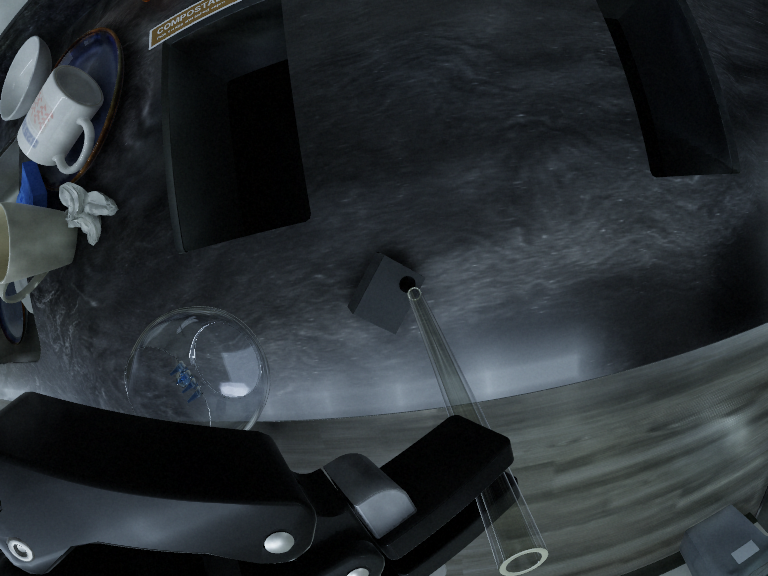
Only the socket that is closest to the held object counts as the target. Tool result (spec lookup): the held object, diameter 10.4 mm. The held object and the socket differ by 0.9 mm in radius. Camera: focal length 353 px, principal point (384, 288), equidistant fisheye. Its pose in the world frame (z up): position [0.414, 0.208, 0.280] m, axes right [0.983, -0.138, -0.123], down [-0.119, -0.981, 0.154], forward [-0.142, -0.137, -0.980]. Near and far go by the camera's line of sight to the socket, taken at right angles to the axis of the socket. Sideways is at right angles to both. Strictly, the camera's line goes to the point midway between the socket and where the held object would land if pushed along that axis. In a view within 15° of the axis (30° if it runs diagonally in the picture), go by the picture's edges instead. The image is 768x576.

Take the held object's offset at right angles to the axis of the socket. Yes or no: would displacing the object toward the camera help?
Yes
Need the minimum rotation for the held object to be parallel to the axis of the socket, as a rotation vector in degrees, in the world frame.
[-3, 13, 2]
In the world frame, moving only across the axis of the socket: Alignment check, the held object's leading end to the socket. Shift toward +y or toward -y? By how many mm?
+y, 7.3 mm
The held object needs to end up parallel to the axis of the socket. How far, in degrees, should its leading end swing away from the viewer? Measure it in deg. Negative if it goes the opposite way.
-9
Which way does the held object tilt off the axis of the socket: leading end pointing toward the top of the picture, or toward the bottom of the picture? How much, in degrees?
Up, 10 degrees
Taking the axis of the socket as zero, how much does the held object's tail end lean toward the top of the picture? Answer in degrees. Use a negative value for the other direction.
-10
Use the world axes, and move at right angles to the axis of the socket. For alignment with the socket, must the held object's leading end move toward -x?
Yes
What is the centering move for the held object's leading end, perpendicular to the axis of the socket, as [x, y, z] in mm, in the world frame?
[-3.3, 7.3, 1.6]
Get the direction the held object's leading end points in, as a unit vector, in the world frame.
[-0.14, 0.10, -0.99]
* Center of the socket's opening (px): (407, 284)
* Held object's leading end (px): (414, 294)
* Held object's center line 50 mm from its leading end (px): (423, 315)
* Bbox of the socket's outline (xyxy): [399, 275, 415, 292]
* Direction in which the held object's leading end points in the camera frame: [-0.03, -0.24, 0.97]
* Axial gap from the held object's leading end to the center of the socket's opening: 2.3 mm
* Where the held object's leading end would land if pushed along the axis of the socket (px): (413, 293)
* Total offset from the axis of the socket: 8.1 mm
